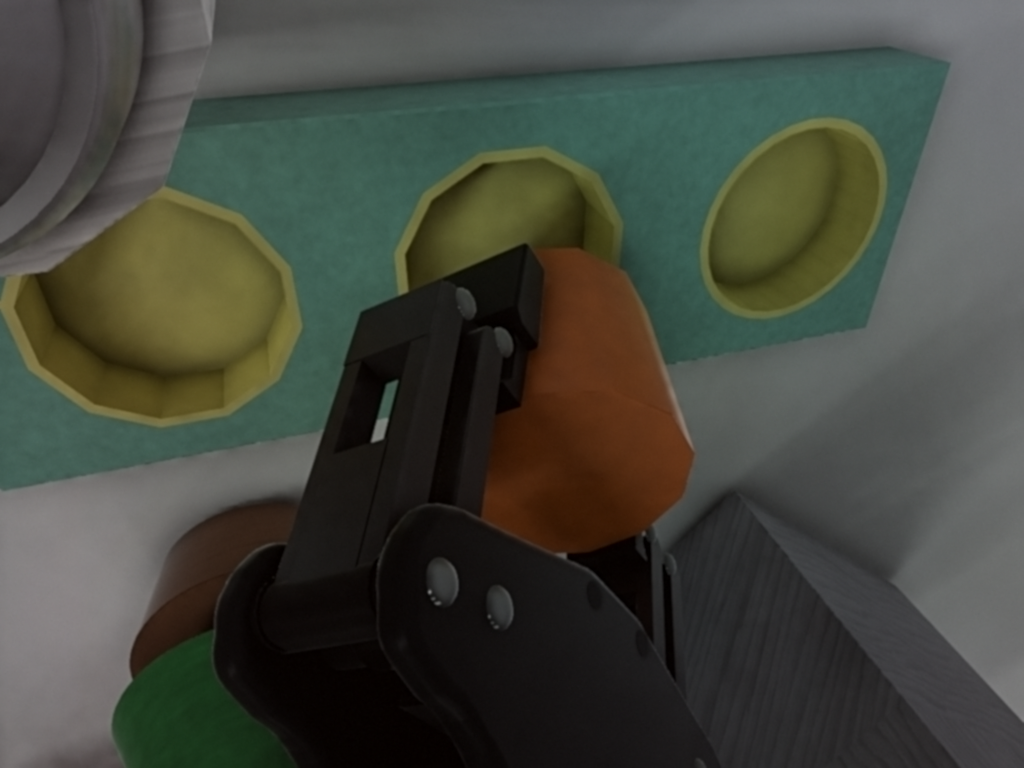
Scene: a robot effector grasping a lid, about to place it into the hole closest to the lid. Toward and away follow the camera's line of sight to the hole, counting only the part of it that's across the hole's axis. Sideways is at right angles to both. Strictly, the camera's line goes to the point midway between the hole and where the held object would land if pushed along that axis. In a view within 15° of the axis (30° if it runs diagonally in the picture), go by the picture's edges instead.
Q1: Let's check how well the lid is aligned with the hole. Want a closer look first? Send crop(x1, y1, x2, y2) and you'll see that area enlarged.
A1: crop(210, 60, 760, 610)
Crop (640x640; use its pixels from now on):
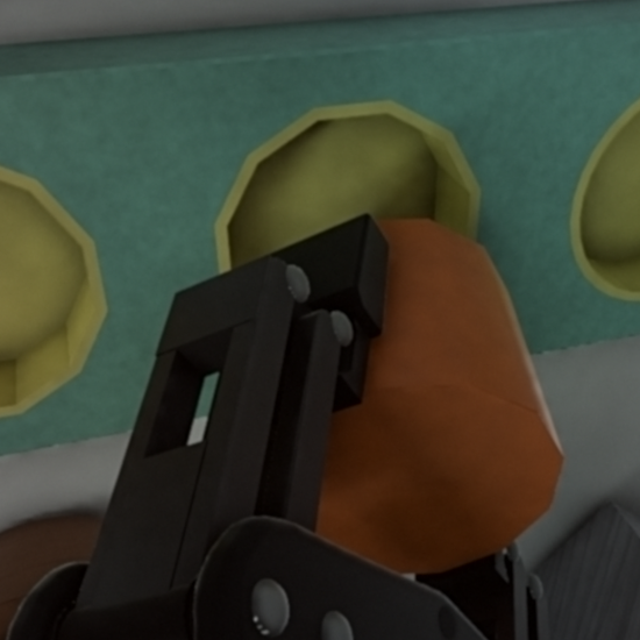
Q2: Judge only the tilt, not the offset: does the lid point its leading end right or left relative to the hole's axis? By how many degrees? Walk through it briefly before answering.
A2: Leading end at (388, 319)
30 mm back along its center line: (407, 441)
If it were straight, that would be at (454, 417)
The difference has a component of 52.5 px left
At about 6.54 px/mm, that's 52.5 / 6.54 = 8.0 mm
Its back end leans asin(8.0 / 30) = 15° that way, so its leading end points right
Final answer: 15 degrees right
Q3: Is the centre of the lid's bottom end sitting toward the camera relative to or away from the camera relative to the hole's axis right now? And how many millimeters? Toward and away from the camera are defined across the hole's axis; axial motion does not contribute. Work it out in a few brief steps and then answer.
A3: Leading end at (388, 319), hole at (353, 240)
Gap along the axis ≈ 11.8 mm
Pushed straight in, it lands at (367, 288)
Its miss has a component of 47.3 px away from the camera
Scale that way ≈ 4.53 px/mm
Offset = 47.3 / 4.53 = 10.4 mm
Final answer: 10.4 mm away
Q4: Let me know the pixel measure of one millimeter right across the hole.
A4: 5.5
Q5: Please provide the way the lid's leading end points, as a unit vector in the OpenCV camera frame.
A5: [-0.07, -0.68, 0.73]
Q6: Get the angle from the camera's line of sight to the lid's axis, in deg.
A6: 39
